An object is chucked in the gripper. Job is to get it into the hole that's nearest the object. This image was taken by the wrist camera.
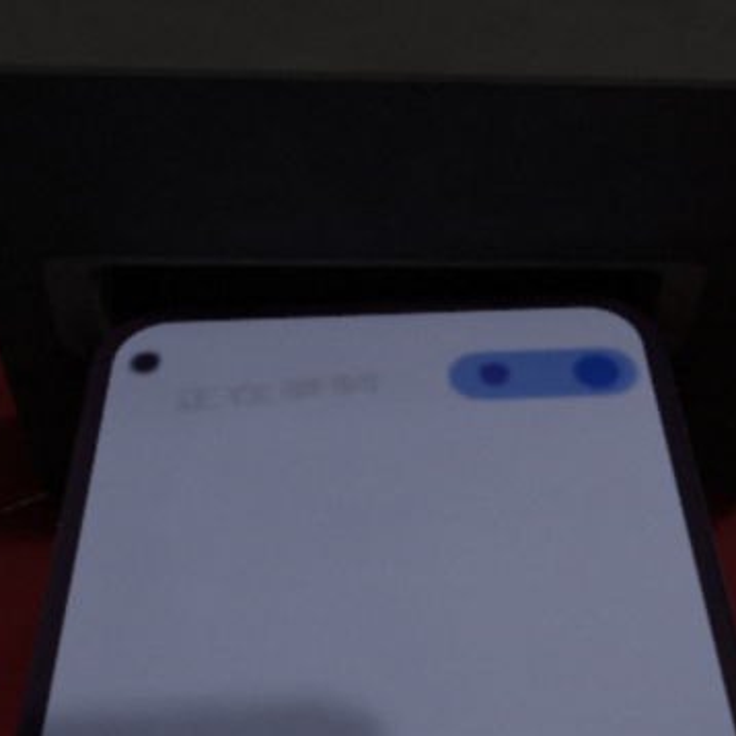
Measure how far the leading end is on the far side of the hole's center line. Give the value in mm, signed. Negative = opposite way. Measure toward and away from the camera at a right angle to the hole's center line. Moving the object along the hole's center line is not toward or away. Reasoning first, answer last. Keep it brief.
Leading end at (379, 330), hole at (380, 312)
Gap along the axis ≈ 1.4 mm
Pushed straight in, it lands at (379, 323)
Its miss has a component of 11.4 px to the far side
Scale that way ≈ 5.08 px/mm
Offset = 11.4 / 5.08 = 2.2 mm
Final answer: 2.2
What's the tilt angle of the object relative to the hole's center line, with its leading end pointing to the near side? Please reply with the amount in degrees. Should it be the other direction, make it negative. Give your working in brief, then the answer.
If it were straight, the object would be seen about 45° from end-on
It's seen about 45° from end-on
Its rear end leans 45 - 45 = 0°
Final answer: 0
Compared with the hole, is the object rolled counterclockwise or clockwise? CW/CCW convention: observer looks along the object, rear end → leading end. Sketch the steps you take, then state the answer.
Across its leading end, its midline runs from (144, 339) to (612, 322)
Matched to the hole, that would run from (142, 329) to (610, 332)
So it's rolled about 4° counterclockwise
Final answer: Counterclockwise
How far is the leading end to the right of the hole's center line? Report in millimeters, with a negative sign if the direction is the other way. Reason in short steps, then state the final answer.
Leading end at (379, 330), hole at (380, 312)
Gap along the axis ≈ 1.4 mm
Pushed straight in, it lands at (379, 323)
Its miss has a component of 0.7 px left
Scale that way ≈ 7.09 px/mm
Offset = 0.7 / 7.09 = 0.1 mm
Final answer: -0.1
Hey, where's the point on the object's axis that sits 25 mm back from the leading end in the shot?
(383, 471)
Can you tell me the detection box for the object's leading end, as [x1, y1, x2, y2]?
[135, 288, 617, 371]
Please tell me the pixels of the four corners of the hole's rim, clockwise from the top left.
(85, 264), (666, 269), (643, 355), (104, 353)
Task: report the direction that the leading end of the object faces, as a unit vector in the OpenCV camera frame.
[-0.05, -0.74, 0.68]
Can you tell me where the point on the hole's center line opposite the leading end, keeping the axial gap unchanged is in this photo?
(380, 319)
